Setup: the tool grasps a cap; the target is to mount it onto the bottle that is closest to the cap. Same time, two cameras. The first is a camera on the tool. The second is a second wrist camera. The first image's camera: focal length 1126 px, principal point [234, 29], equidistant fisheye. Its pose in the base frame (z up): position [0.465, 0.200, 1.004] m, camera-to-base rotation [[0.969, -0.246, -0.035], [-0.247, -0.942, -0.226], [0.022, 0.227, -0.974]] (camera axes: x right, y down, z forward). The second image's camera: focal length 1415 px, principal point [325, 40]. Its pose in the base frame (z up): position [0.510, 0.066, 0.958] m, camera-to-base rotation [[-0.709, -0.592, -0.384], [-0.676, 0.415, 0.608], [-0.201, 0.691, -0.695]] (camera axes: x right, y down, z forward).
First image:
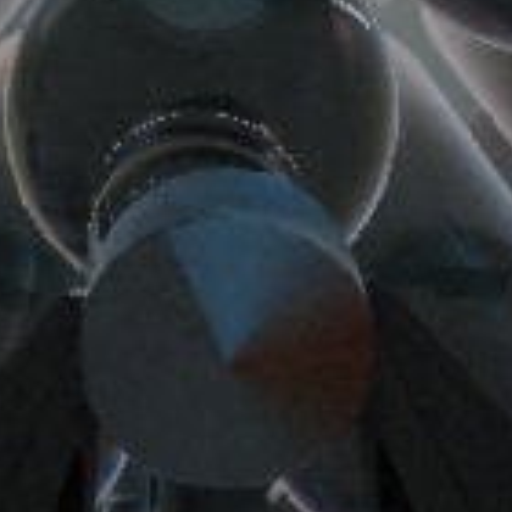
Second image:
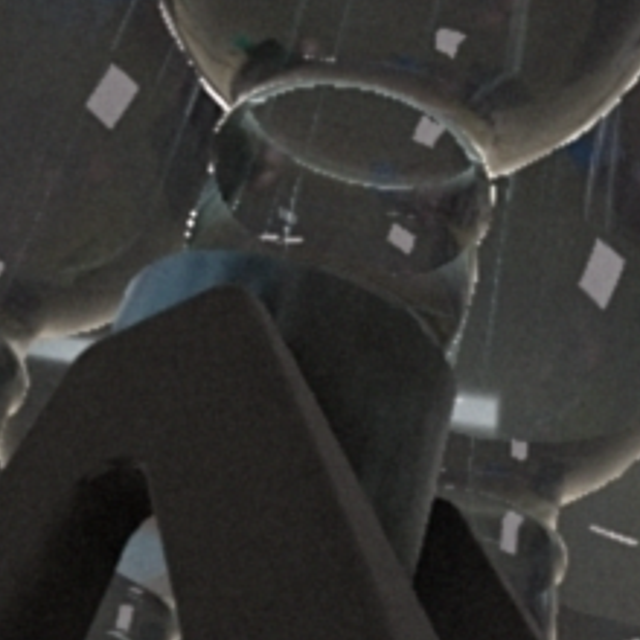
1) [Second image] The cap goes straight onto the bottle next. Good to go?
No. Swing the cap's rear end 4° to the right and 4° nearer to the camera, pivoting on its leading end. Move the cap 1.5 mm to the right and 2.5 mm further from the camera. Then push it straight on.
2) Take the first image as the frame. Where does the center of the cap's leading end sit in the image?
[225, 295]
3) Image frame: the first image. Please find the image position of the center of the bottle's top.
[198, 275]
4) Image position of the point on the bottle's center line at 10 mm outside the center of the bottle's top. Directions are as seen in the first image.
[197, 318]
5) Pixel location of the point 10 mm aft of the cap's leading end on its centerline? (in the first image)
[226, 332]
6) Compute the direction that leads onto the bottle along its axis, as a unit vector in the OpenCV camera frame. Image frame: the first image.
[-0.02, -0.23, 0.97]
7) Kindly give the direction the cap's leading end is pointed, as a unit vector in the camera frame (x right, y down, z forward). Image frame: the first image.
[-0.02, -0.14, 0.99]
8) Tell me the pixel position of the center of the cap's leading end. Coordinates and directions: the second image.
[288, 354]
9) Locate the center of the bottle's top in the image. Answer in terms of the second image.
[312, 334]
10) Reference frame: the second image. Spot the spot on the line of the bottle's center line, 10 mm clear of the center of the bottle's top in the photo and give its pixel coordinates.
[286, 440]
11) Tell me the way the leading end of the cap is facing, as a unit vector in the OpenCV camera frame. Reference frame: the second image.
[0.27, -0.72, 0.64]
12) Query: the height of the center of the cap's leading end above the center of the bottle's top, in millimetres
4.0
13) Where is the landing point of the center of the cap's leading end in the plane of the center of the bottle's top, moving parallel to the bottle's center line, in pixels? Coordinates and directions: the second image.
[298, 313]
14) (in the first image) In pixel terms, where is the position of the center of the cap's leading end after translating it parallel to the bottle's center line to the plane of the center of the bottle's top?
[224, 278]
